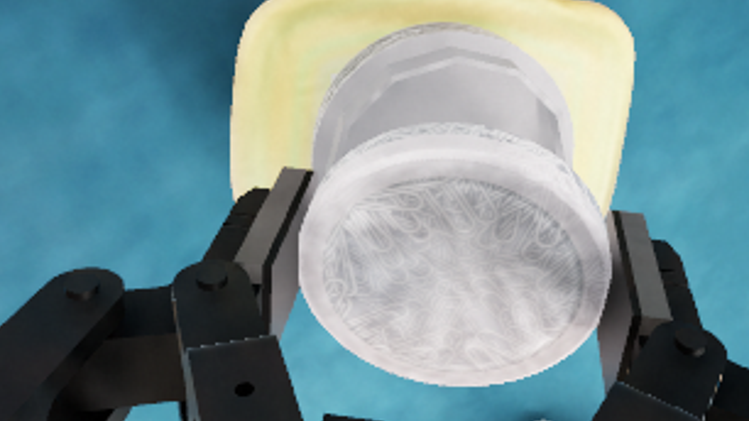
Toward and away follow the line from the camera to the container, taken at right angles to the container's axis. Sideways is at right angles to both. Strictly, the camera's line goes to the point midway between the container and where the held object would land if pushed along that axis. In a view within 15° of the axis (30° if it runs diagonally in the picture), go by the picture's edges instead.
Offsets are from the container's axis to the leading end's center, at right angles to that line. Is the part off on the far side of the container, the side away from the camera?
Yes
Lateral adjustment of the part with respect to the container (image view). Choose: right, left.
Right
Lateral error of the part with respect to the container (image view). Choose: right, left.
Left
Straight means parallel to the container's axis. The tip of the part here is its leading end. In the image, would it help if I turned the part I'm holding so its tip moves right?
No
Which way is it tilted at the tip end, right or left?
right
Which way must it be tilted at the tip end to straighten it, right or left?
left
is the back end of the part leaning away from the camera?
yes
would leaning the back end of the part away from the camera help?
no
